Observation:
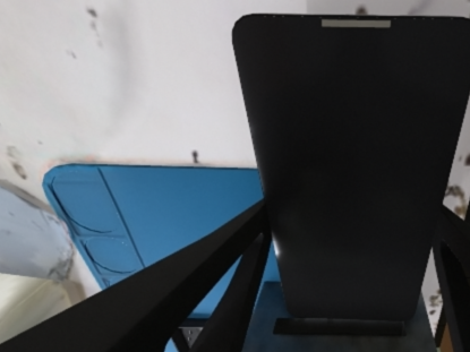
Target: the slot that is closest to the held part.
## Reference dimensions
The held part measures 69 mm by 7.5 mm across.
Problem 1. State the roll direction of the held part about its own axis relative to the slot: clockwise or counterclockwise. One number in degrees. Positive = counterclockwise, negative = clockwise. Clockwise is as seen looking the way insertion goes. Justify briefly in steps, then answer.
Across its leading end, its midline runs from x=294, y=310 to x=407, y=314
Matched to the slot, that would run from x=293, y=311 to x=406, y=313
So it's rolled about 1° clockwise
Answer: -1
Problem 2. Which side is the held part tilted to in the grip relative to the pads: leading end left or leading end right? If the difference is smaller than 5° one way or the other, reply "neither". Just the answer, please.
neither
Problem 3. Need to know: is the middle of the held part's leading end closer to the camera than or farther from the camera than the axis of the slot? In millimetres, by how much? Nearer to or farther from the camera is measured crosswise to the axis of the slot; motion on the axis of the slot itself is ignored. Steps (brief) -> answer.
Leading end at x=350, y=312, slot at x=339, y=326
Gap along the axis ≈ 0.3 mm
Pushed straight in, it lands at x=350, y=312
Its miss has a component of 13.8 px farther from the camera
Scale that way ≈ 1.93 px/mm
Offset = 13.8 / 1.93 = 7.2 mm
Answer: 7.2 mm farther
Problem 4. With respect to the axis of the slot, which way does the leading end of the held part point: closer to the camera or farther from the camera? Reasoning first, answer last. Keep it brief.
Leading end at x=350, y=312
50 mm back along its center line: x=351, y=253
If it were straight, that would be at x=351, y=246
The difference has a component of 6.1 px closer to the camera
At about 1.71 px/mm, that's 6.1 / 1.71 = 3.6 mm
Its tail end leans asin(3.6 / 50) = 4° that way, so its leading end points farther from the camera
Answer: Farther
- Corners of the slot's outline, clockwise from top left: x=276, y=317, x=403, y=319, x=406, y=336, x=272, y=334
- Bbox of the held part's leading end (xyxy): [292, 303, 408, 322]
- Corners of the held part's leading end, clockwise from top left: x=295, y=303, x=406, y=307, x=408, y=322, x=292, y=317
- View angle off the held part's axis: 27°
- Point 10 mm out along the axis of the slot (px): x=339, y=315
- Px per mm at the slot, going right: 1.9
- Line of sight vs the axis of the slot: 29°
